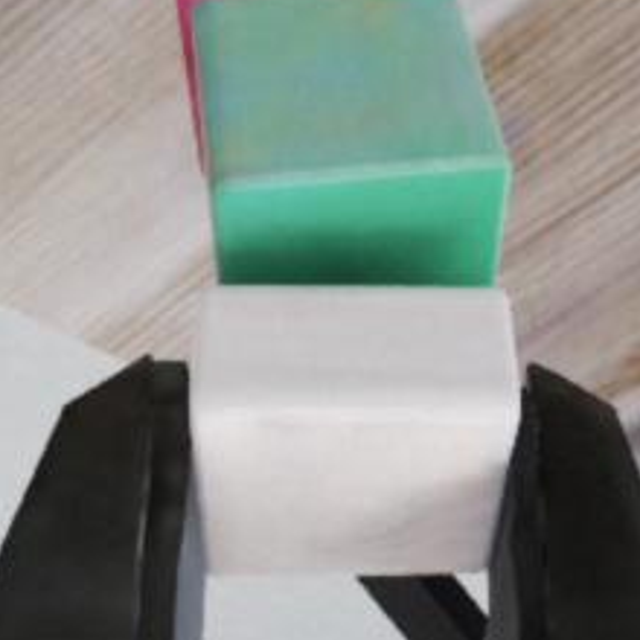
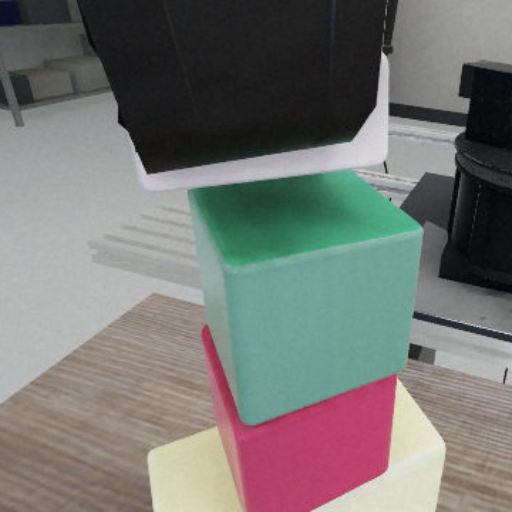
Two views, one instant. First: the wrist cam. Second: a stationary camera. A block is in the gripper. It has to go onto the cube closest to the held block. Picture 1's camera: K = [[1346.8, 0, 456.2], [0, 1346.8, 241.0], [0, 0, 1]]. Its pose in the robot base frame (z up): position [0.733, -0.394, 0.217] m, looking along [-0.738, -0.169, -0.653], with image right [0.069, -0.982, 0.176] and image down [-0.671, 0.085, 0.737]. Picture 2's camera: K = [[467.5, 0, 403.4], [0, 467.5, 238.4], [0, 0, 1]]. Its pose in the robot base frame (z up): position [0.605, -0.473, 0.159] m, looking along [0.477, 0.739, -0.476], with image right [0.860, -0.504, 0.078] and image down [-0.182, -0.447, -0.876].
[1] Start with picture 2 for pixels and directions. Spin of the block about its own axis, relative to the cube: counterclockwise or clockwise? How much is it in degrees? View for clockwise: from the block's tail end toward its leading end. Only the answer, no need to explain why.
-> Clockwise, 1°
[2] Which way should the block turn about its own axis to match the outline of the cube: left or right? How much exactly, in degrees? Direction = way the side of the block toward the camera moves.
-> Right, 1°
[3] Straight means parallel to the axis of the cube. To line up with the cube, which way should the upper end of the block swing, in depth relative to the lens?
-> Toward the lens
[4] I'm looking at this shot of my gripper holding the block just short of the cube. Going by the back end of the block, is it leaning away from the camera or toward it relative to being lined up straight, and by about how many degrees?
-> Away from the camera, 6°
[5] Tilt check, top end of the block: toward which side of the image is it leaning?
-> Left
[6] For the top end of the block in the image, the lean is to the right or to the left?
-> left
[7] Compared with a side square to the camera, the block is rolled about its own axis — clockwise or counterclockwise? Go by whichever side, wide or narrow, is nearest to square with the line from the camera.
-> Counterclockwise
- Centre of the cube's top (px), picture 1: [362, 274]
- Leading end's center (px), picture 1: [349, 374]
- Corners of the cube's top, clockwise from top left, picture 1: [207, 184], [516, 160], [489, 349], [225, 375]
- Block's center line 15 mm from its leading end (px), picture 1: [350, 501]
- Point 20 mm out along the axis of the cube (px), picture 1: [390, 435]
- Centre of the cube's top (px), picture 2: [300, 203]
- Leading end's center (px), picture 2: [253, 155]
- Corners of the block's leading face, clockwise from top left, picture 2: [133, 145], [317, 131], [390, 166], [141, 197]
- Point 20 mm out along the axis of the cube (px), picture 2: [296, 71]
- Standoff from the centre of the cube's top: 8 mm
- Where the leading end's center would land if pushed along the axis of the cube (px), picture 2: [256, 203]
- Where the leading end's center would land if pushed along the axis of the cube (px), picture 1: [339, 315]
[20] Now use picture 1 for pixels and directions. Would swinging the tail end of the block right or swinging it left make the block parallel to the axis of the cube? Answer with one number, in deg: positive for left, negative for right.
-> -6
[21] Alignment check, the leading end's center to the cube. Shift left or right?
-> Right
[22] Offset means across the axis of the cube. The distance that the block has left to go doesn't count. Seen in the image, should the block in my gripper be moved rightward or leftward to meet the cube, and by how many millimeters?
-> Rightward, 3 mm
